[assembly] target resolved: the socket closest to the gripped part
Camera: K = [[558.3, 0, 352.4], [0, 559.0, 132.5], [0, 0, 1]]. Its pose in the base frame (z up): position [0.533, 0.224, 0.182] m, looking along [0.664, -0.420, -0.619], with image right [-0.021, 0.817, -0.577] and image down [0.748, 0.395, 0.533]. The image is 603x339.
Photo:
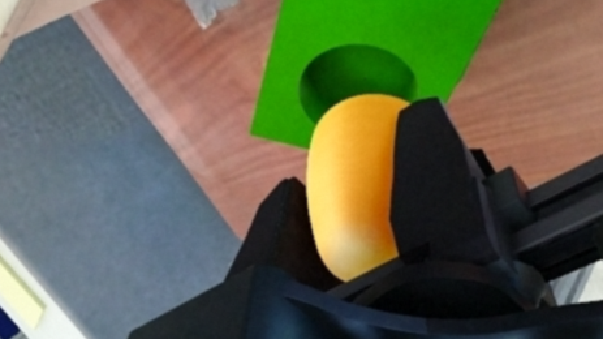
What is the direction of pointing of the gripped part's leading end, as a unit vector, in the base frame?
[0.21, -0.46, -0.86]
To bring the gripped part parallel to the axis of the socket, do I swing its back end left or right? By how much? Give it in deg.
right, 5°
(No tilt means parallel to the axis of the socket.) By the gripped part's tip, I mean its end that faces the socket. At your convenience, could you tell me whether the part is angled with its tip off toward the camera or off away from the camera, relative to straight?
Away
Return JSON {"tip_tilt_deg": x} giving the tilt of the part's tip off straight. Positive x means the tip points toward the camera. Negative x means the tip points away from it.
{"tip_tilt_deg": -12}
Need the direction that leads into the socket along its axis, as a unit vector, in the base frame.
[0.00, -0.54, -0.84]
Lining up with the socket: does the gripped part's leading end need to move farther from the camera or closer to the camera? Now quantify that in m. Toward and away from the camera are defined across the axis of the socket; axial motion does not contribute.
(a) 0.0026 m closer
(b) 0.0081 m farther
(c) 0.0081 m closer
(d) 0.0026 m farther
d
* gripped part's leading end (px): (377, 152)
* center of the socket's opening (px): (358, 95)
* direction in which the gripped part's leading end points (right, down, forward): [0.12, -0.48, 0.87]
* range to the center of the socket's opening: 16.9 cm
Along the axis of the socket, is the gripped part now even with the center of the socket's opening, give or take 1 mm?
no
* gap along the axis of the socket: 0.0276 m
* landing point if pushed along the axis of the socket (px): (378, 88)
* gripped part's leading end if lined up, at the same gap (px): (354, 158)
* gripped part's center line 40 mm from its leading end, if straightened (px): (375, 284)
